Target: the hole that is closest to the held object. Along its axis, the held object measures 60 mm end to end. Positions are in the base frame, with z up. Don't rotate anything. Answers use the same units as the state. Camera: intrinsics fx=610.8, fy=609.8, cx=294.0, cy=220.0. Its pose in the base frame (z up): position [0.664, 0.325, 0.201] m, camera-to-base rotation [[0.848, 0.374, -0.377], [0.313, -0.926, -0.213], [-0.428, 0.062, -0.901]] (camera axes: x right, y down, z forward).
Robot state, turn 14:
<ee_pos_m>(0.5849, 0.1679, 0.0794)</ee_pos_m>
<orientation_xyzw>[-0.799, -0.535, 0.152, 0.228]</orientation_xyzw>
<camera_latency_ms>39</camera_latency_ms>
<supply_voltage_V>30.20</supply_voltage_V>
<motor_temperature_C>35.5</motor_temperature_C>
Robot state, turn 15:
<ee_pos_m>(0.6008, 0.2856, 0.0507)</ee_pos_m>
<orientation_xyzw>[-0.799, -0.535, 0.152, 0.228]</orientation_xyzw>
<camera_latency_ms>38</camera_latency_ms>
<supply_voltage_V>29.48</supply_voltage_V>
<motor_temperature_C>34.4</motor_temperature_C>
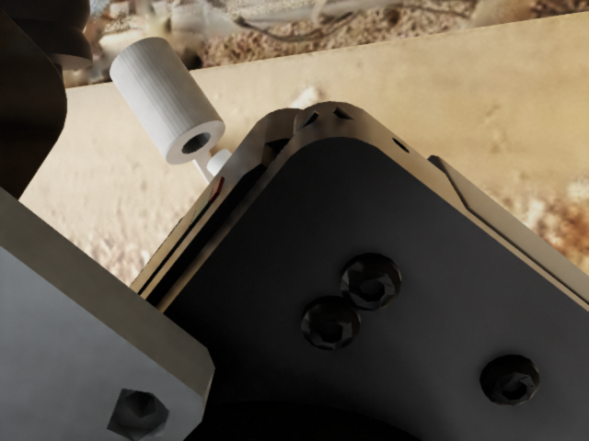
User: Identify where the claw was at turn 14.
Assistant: (0.5849, 0.1679, 0.0794)
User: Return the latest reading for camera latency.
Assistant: 38 ms
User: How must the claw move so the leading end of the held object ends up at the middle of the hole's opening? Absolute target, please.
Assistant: (0.5958, 0.2884, 0.0557)
